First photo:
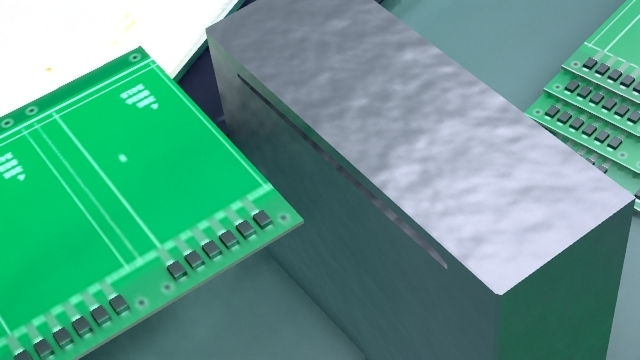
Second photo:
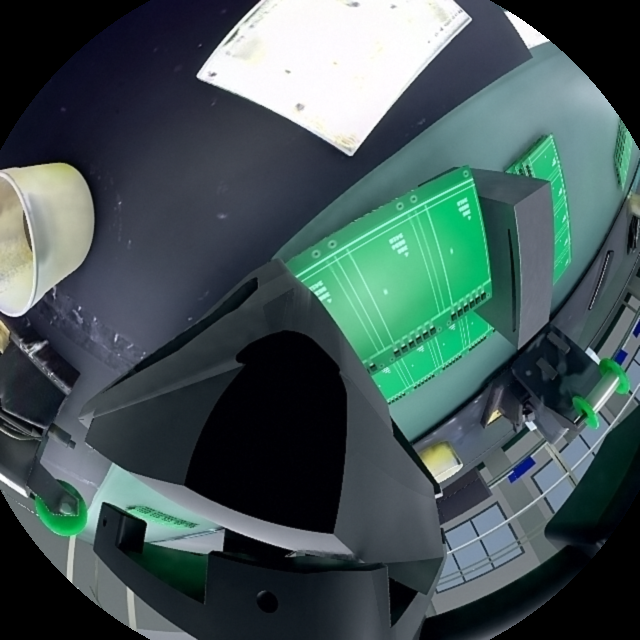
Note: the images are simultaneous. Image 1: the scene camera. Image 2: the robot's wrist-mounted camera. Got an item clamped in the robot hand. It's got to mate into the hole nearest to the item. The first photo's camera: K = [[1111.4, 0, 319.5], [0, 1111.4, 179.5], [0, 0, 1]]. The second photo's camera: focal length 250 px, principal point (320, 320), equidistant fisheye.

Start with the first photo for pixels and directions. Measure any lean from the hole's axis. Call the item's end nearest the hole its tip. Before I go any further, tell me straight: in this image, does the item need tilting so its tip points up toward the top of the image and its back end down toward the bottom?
Yes

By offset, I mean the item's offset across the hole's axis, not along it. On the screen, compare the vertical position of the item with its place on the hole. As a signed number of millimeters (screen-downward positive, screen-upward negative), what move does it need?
+23 mm

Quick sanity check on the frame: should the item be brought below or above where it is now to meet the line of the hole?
Below

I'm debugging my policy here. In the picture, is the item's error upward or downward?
Upward

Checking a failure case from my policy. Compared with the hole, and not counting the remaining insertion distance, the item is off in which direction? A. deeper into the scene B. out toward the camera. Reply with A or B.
A

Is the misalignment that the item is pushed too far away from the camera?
Yes

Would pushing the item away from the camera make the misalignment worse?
Yes
